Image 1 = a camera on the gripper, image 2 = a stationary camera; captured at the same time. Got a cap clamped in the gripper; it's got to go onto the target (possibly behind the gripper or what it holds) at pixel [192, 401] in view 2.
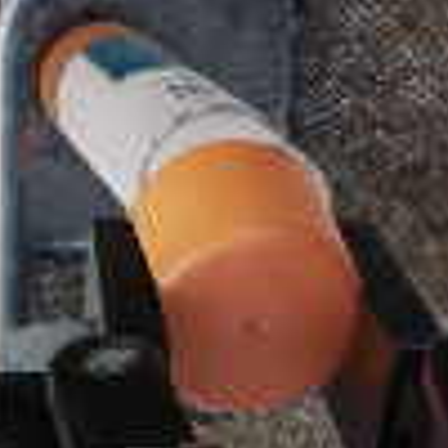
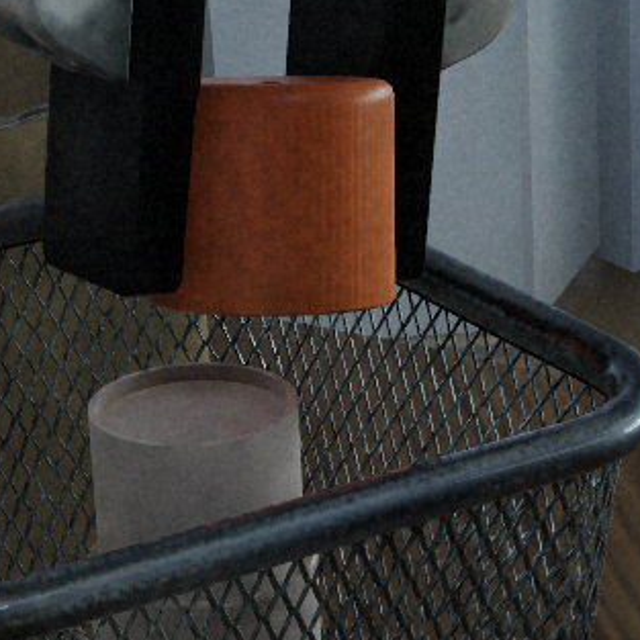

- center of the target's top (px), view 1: [258, 221]
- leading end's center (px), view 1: [225, 229]
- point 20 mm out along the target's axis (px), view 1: [311, 267]
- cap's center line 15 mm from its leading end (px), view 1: [244, 287]
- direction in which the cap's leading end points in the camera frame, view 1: [-0.01, -0.31, 0.95]
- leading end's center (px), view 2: [271, 299]
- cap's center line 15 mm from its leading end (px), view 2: [270, 166]
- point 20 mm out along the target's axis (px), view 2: [182, 236]
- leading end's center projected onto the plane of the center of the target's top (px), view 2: [275, 390]
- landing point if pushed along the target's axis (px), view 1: [200, 206]

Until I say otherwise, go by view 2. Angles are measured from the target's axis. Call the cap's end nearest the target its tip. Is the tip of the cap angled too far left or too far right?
Too far left

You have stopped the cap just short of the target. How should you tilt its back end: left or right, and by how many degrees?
Left, 3°

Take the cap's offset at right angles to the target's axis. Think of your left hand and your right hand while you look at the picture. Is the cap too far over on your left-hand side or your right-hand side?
It's too far over on the right-hand side.

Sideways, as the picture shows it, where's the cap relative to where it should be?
Too far right

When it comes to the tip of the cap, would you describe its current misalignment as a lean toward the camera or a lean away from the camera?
Toward

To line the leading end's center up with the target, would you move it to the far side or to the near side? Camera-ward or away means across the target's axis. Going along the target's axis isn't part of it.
near side

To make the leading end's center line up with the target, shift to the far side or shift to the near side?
near side

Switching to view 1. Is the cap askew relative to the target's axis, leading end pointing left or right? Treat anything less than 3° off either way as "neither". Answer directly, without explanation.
right

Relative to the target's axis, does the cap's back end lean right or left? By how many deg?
9° left
